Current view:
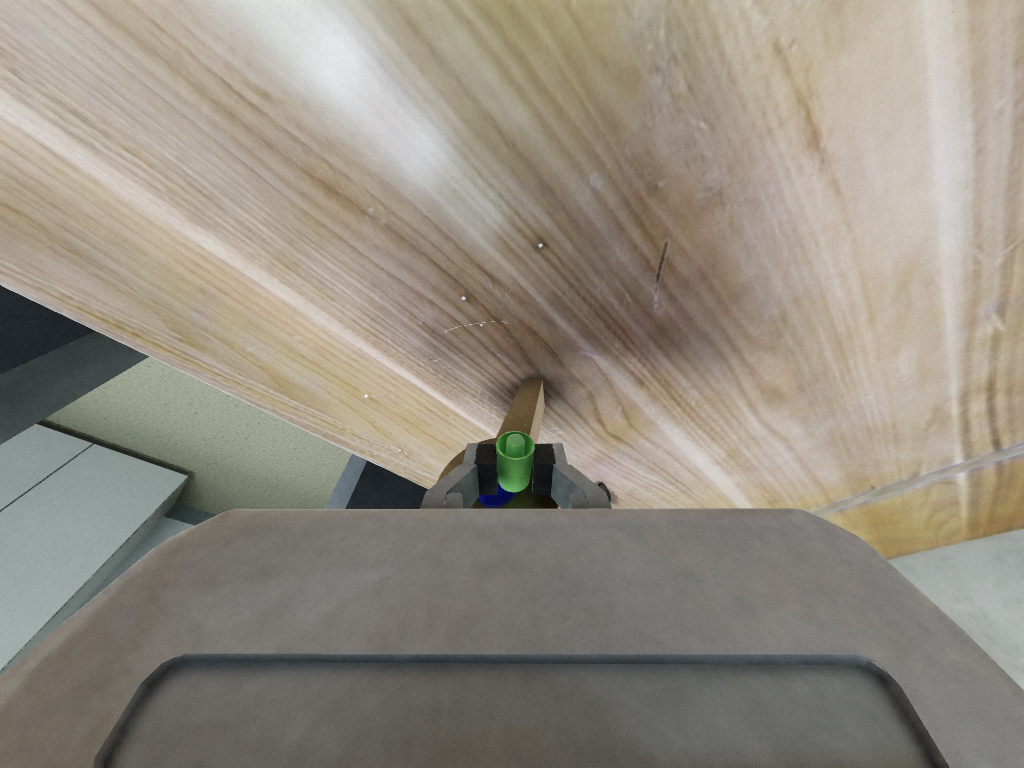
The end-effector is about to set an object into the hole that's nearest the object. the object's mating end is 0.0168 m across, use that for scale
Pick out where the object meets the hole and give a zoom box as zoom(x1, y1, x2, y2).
zoom(450, 400, 580, 530)
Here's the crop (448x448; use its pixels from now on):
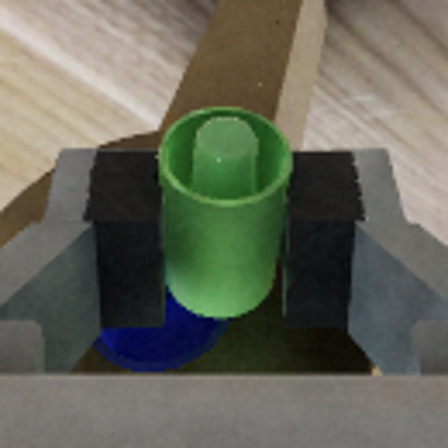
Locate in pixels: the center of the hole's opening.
[158, 297]
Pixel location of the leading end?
[219, 270]
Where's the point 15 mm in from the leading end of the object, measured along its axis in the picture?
[222, 199]
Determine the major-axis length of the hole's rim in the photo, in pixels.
139
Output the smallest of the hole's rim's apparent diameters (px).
118
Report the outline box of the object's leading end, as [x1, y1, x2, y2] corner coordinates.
[163, 226, 274, 319]
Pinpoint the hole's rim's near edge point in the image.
[172, 359]
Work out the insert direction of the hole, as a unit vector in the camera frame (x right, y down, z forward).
[0.13, 0.77, 0.62]
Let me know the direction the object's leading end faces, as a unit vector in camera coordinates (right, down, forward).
[-0.03, 0.82, 0.58]
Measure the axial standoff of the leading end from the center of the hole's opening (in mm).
6.3
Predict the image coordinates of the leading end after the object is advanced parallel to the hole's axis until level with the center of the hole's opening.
[224, 295]
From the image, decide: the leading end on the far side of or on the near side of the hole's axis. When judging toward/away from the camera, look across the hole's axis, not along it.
Near side
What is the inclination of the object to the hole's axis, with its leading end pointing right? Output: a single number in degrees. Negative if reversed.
-10
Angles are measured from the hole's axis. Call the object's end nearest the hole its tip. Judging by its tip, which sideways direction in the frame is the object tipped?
Left
